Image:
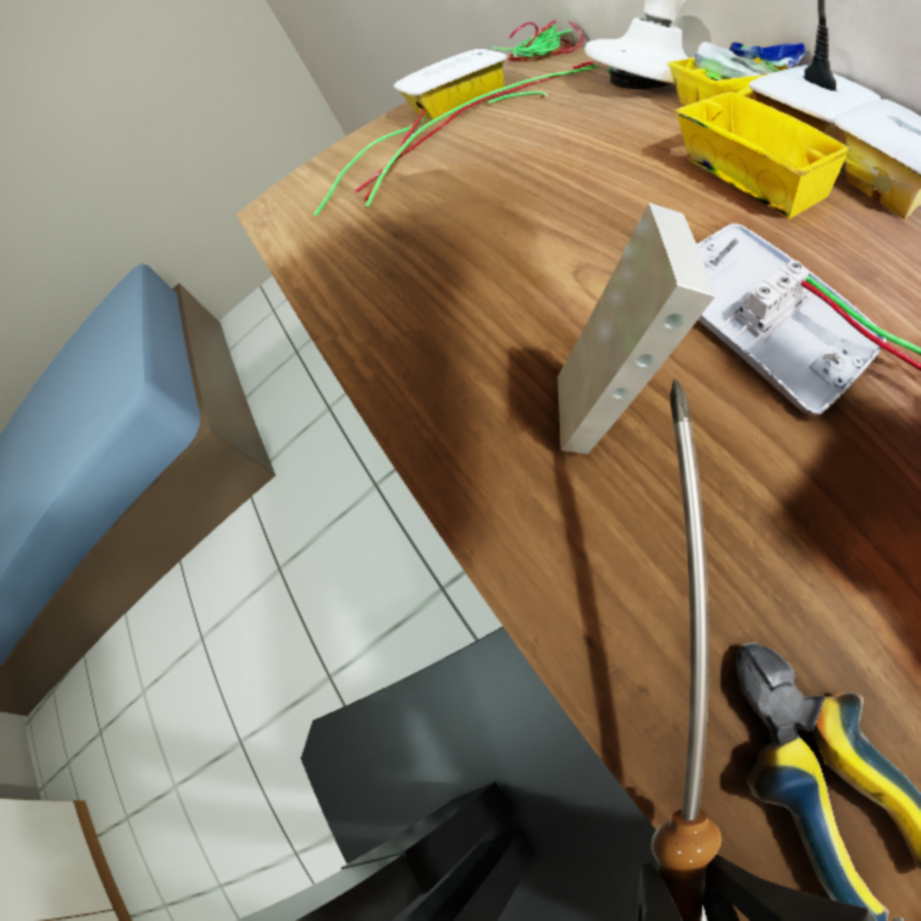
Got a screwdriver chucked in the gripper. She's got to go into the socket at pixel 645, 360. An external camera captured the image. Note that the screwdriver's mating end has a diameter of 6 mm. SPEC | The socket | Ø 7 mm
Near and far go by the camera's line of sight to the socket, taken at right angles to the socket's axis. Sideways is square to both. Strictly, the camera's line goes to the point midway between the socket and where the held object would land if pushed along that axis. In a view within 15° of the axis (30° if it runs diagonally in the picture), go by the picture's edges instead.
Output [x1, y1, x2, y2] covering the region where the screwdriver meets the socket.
[570, 300, 730, 460]
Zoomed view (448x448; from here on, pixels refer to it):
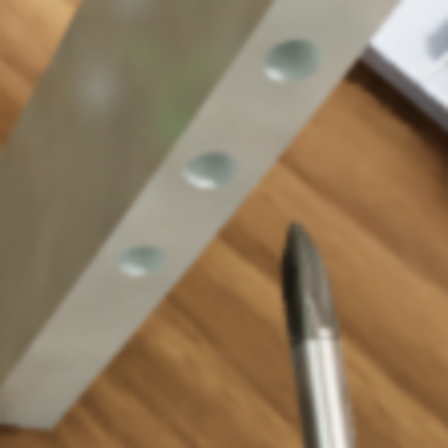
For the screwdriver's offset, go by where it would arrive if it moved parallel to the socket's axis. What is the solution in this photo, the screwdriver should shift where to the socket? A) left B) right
A
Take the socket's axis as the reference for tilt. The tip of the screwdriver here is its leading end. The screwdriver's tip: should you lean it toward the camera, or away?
away
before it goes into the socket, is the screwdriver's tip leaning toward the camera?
yes
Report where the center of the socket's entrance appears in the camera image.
(211, 170)
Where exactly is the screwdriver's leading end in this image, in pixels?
(294, 223)
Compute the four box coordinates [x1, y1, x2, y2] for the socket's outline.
[183, 152, 238, 186]
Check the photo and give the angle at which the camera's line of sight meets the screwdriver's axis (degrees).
70°
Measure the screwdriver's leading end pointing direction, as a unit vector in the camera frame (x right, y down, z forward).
[-0.03, -0.98, 0.22]
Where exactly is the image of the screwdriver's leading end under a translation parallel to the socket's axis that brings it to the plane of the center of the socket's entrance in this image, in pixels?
(279, 154)
